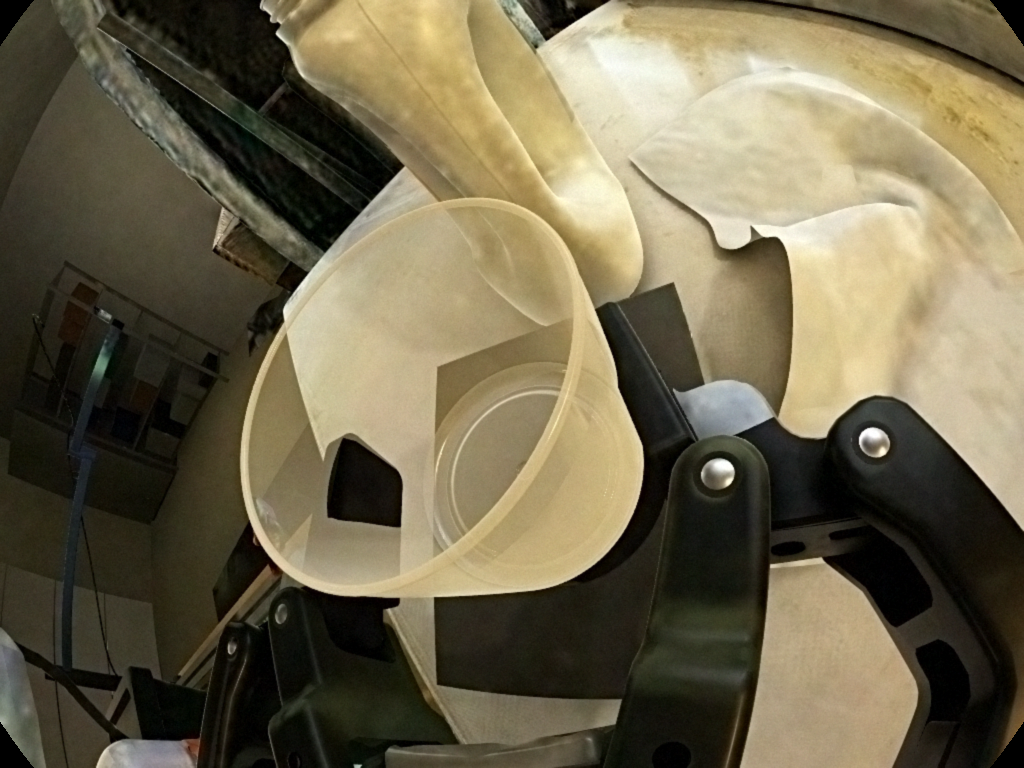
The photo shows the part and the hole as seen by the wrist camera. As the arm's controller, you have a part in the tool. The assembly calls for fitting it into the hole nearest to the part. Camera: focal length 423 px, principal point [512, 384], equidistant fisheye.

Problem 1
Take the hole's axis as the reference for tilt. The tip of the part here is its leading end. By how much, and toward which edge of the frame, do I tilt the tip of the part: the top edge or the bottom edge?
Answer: 5° toward the top edge

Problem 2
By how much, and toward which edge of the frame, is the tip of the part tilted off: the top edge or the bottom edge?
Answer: 5° toward the bottom edge

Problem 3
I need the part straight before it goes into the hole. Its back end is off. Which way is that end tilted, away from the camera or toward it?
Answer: Toward the camera.

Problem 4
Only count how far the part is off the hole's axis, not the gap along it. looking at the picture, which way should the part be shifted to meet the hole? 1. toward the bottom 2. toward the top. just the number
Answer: 2

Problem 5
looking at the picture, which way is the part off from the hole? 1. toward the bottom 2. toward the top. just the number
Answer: 1

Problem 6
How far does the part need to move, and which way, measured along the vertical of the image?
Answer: 3 mm toward the top
